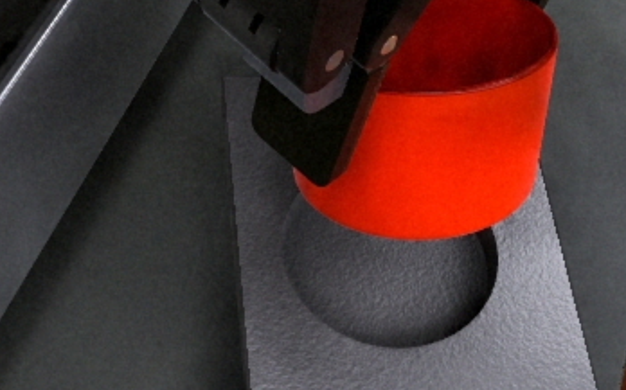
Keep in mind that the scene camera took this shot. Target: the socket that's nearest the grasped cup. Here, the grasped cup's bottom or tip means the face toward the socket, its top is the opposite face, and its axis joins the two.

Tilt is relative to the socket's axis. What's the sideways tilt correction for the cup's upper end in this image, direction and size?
Right, 15°
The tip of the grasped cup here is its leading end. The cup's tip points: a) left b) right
b
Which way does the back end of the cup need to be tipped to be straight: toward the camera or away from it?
The back end needs to be tipped toward the camera.
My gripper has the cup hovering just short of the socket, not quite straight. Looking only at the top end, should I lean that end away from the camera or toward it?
Toward the camera.
